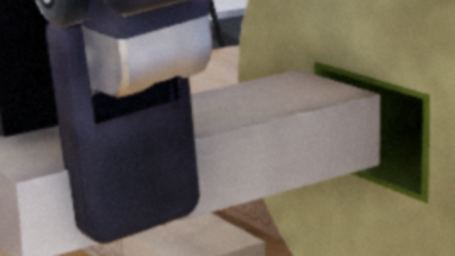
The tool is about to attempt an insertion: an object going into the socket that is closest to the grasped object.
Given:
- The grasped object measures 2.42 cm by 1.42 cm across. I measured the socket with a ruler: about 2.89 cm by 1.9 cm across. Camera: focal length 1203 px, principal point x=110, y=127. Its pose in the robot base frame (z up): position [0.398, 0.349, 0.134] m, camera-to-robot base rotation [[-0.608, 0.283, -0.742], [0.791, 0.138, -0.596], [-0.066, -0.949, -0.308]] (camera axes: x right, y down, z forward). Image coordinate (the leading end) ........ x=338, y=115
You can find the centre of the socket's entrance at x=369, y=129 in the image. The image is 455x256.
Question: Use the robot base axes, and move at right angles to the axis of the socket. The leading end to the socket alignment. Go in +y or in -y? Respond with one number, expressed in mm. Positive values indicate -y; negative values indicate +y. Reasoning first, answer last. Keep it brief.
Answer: Move down in the image ≈ 4.2 mm, along [0.15, 0.37, -0.92]
Move away from the camera ≈ -4.2 mm, along [-0.35, -0.85, -0.40]
y: 4.2 × 0.37 + -4.2 × -0.85 = 5.1 mm
So: -5.1

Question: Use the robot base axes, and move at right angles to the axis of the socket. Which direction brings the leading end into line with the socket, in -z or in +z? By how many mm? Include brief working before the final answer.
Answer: Move down in the image ≈ 4.2 mm, along [0.15, 0.37, -0.92]
Move away from the camera ≈ -4.2 mm, along [-0.35, -0.85, -0.40]
z: 4.2 × -0.92 + -4.2 × -0.4 = -2.2 mm
So: 2.2 mm -z

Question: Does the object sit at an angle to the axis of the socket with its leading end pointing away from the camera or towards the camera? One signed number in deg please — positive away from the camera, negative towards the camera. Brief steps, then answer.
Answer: If it were straight, the object would be seen about 52° from end-on
It's seen about 52° from end-on
Its rear end leans 52 - 52 = 0°
So: 0

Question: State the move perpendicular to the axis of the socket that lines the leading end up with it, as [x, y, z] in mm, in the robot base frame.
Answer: [2.1, 5.1, -2.1]

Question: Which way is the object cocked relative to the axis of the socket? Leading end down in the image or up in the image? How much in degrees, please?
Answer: 1° down

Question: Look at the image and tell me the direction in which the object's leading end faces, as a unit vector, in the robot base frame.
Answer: [-0.93, 0.38, -0.01]

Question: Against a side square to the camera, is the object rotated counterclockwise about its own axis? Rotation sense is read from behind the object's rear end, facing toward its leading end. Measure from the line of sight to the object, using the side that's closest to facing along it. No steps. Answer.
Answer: no

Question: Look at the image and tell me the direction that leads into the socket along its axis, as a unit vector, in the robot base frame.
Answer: [-0.93, 0.38, 0.00]

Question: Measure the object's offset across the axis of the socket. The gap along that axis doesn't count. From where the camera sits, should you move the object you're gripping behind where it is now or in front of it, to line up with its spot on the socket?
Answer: In front

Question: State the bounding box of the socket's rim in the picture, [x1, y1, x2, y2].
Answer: [320, 68, 422, 195]

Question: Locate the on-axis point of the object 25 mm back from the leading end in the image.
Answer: x=235, y=141

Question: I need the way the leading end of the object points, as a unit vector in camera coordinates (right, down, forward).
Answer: [0.86, -0.20, 0.46]

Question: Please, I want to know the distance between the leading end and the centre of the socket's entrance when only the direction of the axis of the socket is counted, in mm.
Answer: 3.0

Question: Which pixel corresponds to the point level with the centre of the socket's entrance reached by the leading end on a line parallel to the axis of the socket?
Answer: x=349, y=112
